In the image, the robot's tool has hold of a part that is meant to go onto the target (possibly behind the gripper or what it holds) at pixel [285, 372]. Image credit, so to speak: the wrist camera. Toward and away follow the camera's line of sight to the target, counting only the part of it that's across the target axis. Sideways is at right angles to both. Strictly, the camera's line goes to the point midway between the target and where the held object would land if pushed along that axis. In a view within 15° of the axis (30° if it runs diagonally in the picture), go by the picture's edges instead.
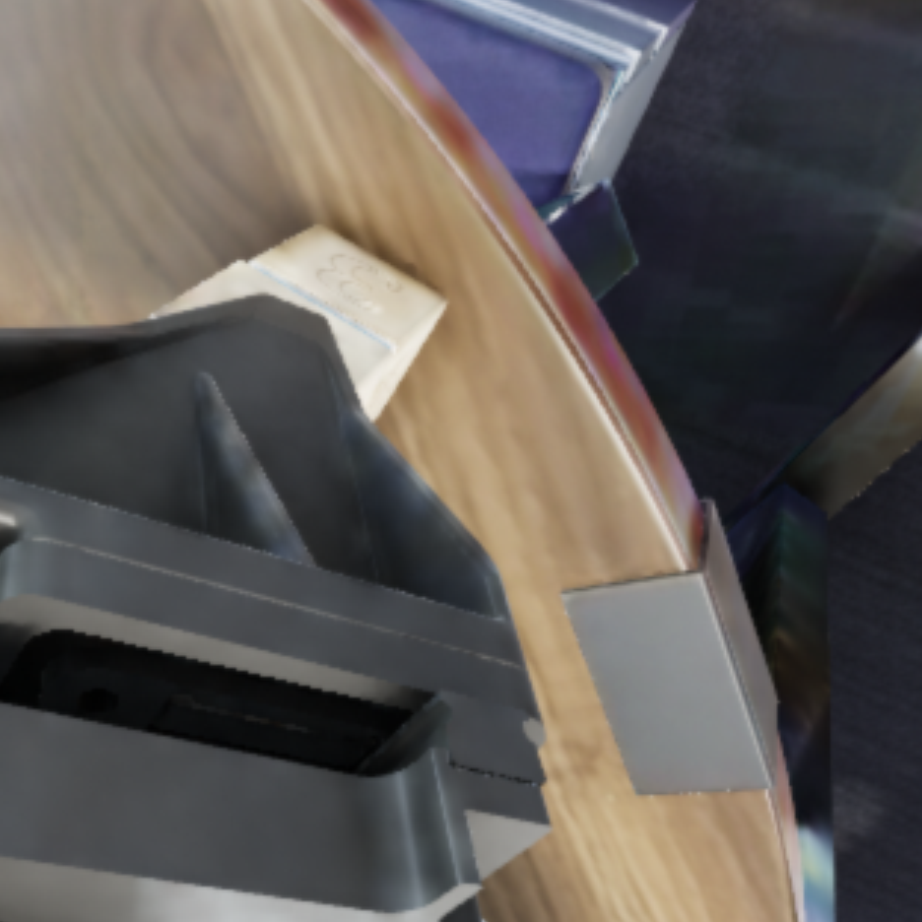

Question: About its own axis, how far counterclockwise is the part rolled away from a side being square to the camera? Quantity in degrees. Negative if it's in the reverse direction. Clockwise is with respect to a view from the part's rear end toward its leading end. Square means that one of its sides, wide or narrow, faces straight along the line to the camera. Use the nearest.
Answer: 16
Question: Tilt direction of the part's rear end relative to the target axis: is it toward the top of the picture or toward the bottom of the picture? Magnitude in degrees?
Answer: down, 1 degree
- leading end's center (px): [283, 371]
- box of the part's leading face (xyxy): [182, 255, 396, 479]
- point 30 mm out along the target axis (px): [205, 447]
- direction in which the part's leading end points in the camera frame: [0.39, -0.44, 0.81]
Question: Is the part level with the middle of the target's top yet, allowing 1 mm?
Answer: yes
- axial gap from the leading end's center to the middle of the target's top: 0.6 mm
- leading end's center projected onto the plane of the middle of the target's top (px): [285, 370]
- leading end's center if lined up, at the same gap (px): [284, 373]
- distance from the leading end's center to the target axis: 0.3 mm
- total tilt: 1 degree
